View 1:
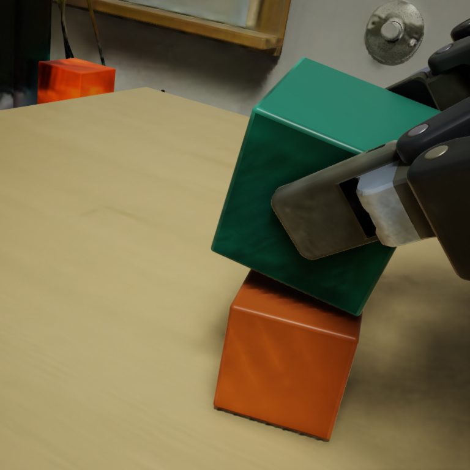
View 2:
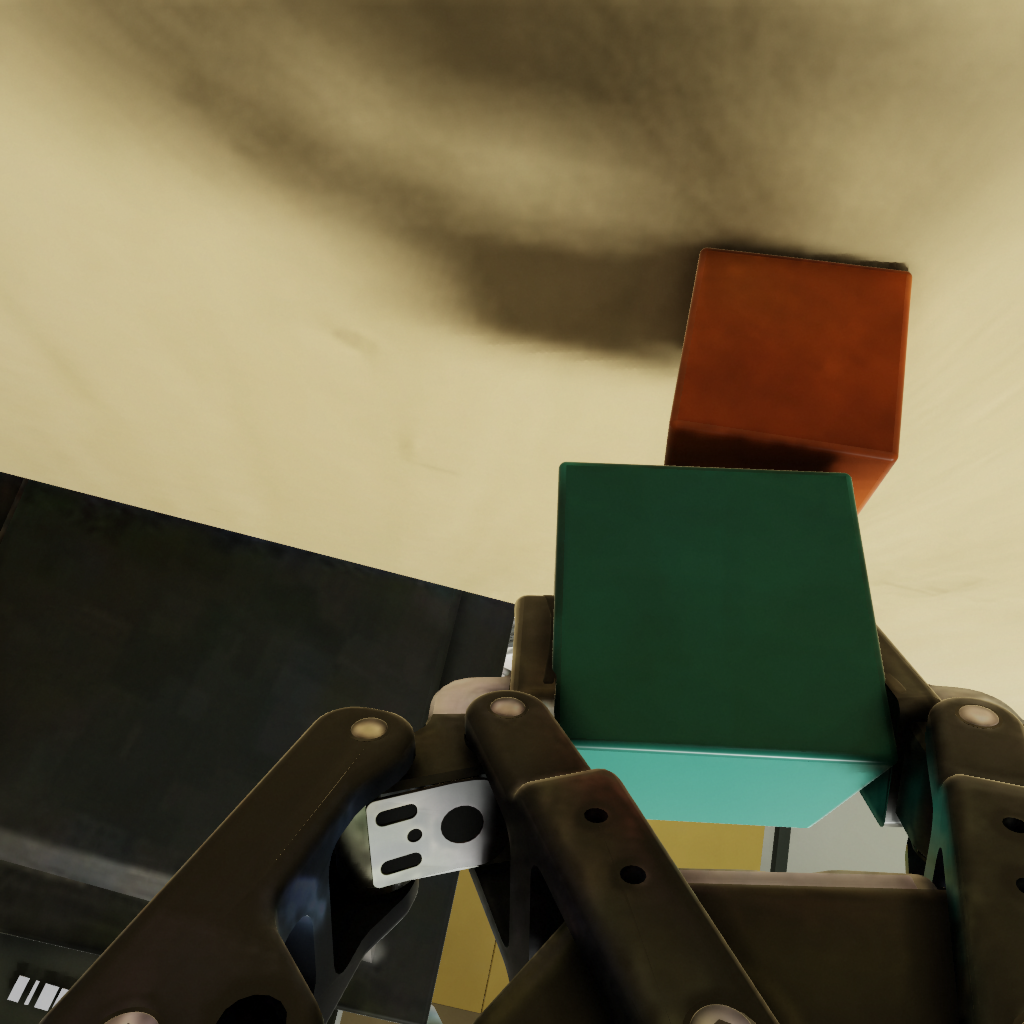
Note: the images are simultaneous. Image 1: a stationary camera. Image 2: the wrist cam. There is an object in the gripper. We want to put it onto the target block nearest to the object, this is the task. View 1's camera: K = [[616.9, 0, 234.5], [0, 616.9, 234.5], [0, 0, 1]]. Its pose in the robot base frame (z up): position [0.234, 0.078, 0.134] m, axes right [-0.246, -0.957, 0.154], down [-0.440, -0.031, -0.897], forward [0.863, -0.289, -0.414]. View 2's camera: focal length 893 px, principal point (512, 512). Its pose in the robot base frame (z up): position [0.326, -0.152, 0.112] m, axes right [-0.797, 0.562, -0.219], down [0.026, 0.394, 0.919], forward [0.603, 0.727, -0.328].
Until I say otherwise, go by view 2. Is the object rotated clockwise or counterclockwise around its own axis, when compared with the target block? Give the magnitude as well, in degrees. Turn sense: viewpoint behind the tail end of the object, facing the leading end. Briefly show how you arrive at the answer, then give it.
Across its leading end, its midline runs from (555, 526) to (815, 537)
Matched to the target block, that would run from (555, 530) to (817, 534)
So it's rolled about 3° clockwise
Answer: 3 deg clockwise
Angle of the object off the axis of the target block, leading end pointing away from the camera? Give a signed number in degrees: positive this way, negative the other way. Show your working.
If it were straight, the object would be seen about 70° from end-on
It's seen about 61° from end-on
Its tail end leans 70 - 61 = 9° towards the camera, so its leading end points away from the camera
Answer: 9
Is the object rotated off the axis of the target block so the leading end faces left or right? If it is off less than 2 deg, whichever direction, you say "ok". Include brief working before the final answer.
Leading end at (684, 532)
50 mm back along its center line: (695, 792)
If it were straight, that would be at (641, 792)
The difference has a component of 54.3 px right
At about 5.92 px/mm, that's 54.3 / 5.92 = 9.2 mm
Its tail end leans asin(9.2 / 50) = 11° that way, so its leading end points left
Answer: left
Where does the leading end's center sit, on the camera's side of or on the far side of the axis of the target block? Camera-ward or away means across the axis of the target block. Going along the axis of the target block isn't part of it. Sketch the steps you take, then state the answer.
View 2: leading end at (684, 532), target block at (764, 485)
View 1: leading end at (303, 242), target block at (303, 291)
Let g be the gap along the axis, d the offset away from view 2's camera, and s the offset to the right in view 2
s ≈ -13.6 mm
In view 2 it looks 10.9 mm out along the axis: 0.92 g + 0.4 d + 0.02 s = 10.9
In view 1 it looks -3.8 mm across the axis (right is positive): -1.0 d + 0.02 s = -3.8
Solving: g = 10.6 mm, d = 3.5 mm
Answer: far side
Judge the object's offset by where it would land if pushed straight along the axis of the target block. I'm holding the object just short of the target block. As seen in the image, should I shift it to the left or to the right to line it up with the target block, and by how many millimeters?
To the right, 13.6 mm
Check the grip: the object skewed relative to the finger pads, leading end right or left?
right
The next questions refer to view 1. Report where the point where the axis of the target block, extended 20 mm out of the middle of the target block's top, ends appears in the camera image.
(316, 235)
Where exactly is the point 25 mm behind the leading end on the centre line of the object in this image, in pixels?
(329, 181)
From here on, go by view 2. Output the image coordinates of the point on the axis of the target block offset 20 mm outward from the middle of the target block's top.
(751, 583)
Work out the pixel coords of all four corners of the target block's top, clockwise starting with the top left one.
(668, 424), (903, 460), (845, 537), (656, 505)
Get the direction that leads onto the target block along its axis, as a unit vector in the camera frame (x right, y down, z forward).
[0.22, -0.92, 0.33]
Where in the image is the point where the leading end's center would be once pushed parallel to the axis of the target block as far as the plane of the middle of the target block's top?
(692, 483)
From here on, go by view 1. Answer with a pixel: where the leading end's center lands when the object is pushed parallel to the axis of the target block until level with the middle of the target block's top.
(297, 270)
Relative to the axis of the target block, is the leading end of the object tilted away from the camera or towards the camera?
away
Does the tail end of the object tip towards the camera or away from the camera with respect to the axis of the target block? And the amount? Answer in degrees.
11 deg towards
